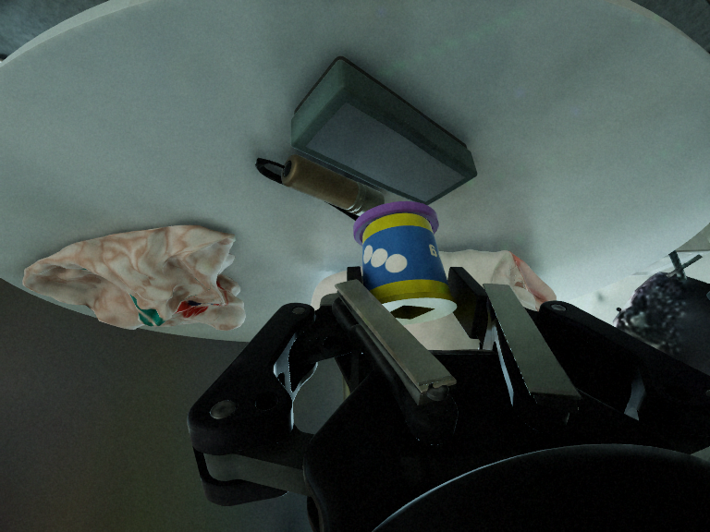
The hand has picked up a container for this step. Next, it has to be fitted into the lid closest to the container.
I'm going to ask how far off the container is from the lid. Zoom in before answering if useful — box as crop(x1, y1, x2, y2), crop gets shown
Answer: crop(290, 130, 490, 330)
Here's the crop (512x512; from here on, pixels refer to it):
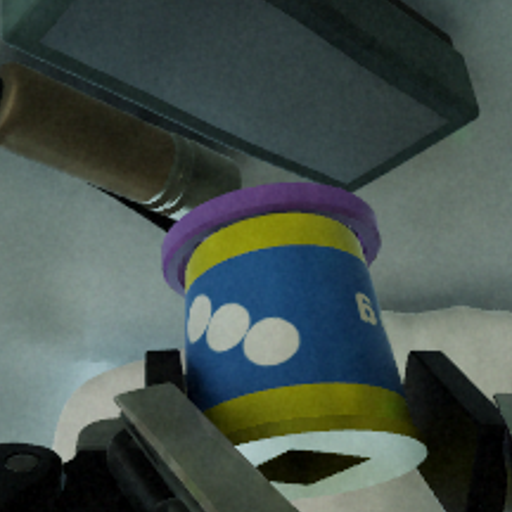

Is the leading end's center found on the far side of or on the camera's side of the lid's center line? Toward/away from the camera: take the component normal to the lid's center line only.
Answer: camera's side

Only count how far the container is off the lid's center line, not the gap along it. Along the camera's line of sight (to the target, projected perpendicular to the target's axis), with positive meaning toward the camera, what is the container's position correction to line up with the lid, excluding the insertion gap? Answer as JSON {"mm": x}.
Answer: {"mm": -13.2}

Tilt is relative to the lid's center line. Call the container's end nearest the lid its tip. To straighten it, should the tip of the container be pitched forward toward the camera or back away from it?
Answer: The tip should be pitched forward toward the camera.

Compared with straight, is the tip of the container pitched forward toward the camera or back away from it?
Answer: The tip is pitched back away from the camera.

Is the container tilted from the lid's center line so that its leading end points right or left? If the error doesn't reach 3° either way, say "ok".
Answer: ok

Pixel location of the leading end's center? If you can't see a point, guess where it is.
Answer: (271, 260)

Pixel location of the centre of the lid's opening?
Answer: (270, 265)

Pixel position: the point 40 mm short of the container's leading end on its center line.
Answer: (295, 434)

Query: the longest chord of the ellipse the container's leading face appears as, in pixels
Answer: 176 px

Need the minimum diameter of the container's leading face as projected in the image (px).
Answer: 87 px

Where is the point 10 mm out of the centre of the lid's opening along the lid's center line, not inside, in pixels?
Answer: (275, 303)

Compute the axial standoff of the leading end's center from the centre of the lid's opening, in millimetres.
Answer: 5.7 mm

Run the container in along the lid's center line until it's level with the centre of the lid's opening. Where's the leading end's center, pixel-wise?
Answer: (268, 237)

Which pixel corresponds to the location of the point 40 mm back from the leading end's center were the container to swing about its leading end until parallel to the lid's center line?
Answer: (294, 436)

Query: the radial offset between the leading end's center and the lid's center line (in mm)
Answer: 13.2 mm
